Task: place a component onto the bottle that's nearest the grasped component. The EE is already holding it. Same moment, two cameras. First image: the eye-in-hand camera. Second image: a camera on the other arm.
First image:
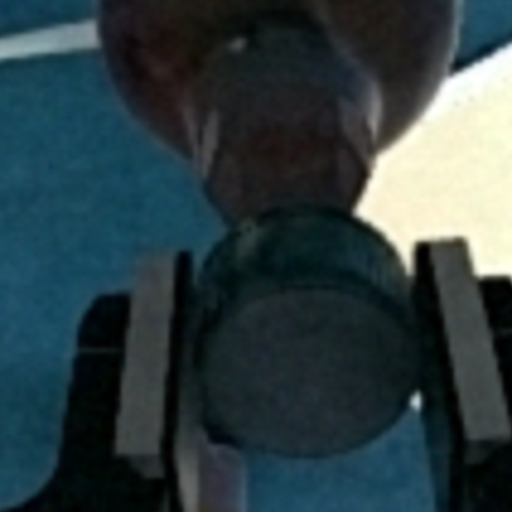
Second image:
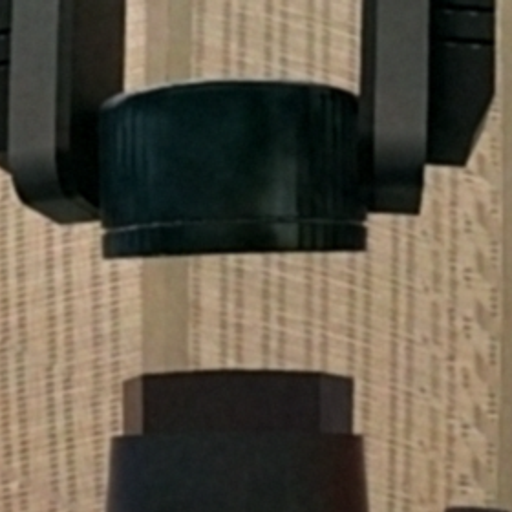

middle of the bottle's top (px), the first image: (285, 184)
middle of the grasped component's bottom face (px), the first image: (303, 297)
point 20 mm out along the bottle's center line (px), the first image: (289, 276)
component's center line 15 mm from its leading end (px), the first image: (307, 358)
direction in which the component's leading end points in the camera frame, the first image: [-0.05, -0.32, 0.95]
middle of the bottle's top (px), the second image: (238, 376)
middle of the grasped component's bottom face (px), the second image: (234, 253)
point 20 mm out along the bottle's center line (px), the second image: (240, 199)
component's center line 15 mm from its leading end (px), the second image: (232, 129)
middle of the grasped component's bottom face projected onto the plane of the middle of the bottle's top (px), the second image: (233, 381)
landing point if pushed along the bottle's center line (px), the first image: (299, 227)

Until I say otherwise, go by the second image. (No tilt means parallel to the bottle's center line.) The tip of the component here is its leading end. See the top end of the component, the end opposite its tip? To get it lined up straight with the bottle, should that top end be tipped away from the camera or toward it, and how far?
Away from the camera, 10 degrees.

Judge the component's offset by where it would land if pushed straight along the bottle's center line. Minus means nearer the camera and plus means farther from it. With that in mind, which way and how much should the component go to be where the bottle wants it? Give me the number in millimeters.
-8.3 mm

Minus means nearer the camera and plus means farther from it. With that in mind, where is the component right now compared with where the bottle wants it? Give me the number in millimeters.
+8.3 mm

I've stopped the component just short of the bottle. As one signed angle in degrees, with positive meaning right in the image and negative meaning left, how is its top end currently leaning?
-2°

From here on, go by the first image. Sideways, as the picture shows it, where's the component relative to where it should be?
Too far right

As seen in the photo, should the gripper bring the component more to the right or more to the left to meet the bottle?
It should bring it more to the left.
